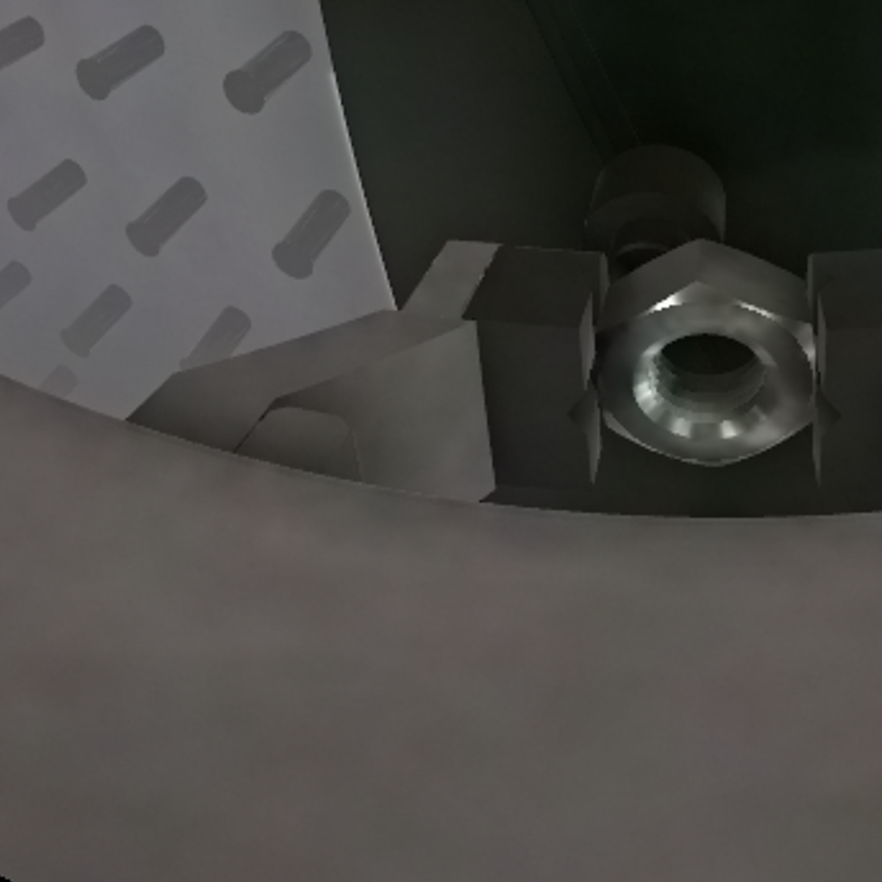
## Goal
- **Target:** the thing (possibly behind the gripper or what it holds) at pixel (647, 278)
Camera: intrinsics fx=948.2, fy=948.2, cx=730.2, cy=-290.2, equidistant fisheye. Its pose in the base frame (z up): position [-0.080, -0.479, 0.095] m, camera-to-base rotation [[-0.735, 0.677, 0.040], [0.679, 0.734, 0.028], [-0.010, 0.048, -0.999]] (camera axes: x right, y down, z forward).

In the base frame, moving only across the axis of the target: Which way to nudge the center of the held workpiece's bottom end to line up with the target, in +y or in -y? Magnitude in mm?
7.1 mm -y

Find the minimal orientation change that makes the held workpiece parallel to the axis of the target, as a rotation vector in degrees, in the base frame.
[-5, 6, 0]

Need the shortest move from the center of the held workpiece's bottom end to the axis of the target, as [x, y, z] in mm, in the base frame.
[1.5, -7.1, 0.0]

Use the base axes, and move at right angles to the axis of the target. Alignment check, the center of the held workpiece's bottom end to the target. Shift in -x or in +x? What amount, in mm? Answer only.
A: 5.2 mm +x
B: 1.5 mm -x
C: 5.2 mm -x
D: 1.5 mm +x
D

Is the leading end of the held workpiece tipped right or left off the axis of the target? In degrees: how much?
0°

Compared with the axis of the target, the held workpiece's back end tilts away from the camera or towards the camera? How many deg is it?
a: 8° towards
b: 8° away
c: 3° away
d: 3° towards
a

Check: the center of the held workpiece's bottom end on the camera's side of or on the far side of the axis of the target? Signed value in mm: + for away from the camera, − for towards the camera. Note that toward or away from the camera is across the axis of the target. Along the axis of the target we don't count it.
3.6
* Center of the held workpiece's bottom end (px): (708, 328)
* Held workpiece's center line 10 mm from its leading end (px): (706, 384)
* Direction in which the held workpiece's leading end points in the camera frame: [0.00, 0.09, 1.00]
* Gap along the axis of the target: 2.7 mm
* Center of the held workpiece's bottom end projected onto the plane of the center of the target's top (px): (709, 311)
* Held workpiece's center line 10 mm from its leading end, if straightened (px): (705, 396)
